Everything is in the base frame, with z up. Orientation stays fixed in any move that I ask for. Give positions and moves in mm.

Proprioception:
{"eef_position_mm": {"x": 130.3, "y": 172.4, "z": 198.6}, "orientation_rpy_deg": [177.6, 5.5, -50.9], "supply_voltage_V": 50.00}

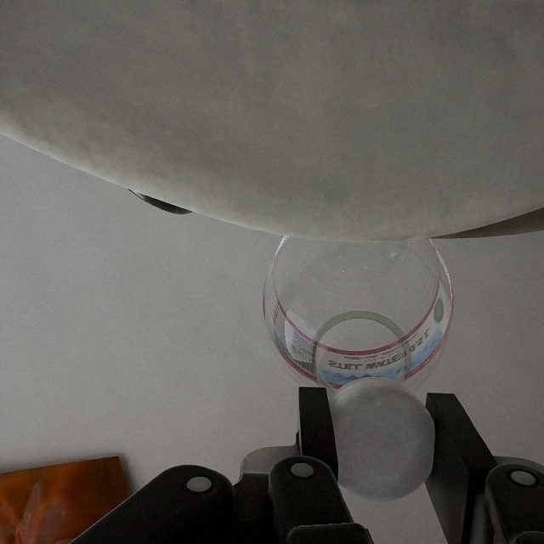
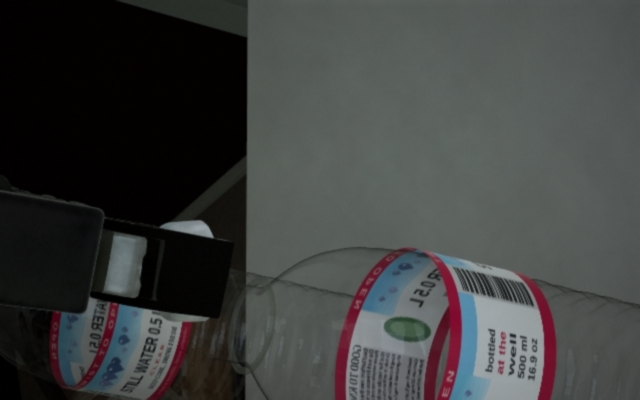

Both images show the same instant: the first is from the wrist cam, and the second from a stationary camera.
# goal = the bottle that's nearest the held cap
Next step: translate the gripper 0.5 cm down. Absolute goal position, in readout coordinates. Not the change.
{"x": 130.3, "y": 172.4, "z": 193.6}
